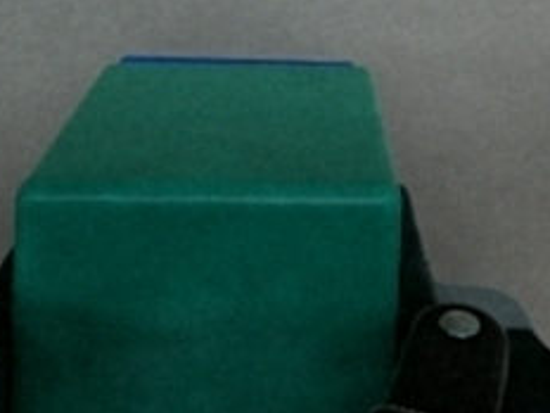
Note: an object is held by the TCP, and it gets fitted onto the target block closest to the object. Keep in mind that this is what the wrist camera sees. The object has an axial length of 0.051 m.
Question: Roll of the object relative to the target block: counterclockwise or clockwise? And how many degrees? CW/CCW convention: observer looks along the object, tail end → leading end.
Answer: counterclockwise, 2 deg
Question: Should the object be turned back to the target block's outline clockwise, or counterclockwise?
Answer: clockwise
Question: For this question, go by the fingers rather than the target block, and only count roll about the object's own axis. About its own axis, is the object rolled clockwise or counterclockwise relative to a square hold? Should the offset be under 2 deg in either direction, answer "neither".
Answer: neither
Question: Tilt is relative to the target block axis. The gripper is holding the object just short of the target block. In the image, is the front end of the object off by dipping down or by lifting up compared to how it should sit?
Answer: up
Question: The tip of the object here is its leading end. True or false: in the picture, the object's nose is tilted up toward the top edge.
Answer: True
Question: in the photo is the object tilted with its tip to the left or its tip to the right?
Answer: right
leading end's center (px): (235, 194)
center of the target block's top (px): (233, 185)
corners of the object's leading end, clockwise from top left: (104, 60), (370, 63), (363, 324), (98, 325)
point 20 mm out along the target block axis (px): (238, 198)
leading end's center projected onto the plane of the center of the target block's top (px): (232, 186)
